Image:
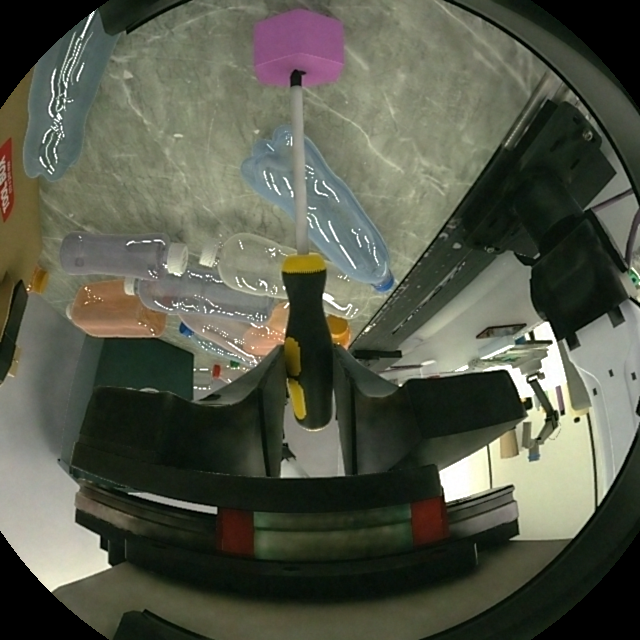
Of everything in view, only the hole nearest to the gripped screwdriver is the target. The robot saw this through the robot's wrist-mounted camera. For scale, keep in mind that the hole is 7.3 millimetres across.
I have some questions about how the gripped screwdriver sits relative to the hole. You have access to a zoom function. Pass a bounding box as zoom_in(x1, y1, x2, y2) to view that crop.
zoom_in(240, 40, 340, 140)
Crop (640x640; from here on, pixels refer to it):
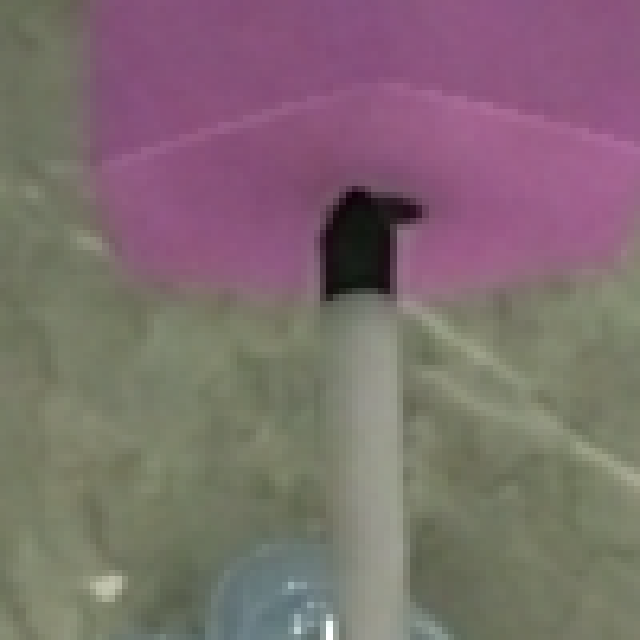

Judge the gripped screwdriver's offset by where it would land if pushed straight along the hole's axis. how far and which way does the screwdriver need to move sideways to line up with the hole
1.6 mm right

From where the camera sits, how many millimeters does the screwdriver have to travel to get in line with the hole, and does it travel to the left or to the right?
1.6 mm, to the right

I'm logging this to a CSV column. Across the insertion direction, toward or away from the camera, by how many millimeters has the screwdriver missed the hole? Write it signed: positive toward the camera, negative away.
6.2

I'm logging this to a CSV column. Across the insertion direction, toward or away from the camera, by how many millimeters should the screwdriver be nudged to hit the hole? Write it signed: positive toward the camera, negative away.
-6.2

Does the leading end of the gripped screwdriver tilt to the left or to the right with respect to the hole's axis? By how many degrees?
0°

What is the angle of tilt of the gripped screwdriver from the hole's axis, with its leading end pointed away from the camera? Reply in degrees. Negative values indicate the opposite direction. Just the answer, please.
8

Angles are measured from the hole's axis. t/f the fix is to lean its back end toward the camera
false

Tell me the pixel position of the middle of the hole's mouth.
(376, 213)

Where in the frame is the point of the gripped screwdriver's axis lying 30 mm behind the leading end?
(364, 503)

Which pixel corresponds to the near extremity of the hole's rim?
(376, 196)

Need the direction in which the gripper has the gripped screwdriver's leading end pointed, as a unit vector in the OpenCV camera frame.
[-0.04, -0.93, -0.37]

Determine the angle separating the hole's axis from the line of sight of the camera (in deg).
66°

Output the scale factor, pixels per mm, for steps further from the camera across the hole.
4.4

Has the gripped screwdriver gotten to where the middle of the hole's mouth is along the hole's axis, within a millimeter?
Yes

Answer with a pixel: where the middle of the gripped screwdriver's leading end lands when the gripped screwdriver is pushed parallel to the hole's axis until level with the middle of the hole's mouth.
(355, 186)

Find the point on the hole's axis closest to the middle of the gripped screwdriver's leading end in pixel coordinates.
(376, 219)

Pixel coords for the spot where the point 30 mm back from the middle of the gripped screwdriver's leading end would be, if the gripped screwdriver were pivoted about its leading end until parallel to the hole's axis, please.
(362, 519)
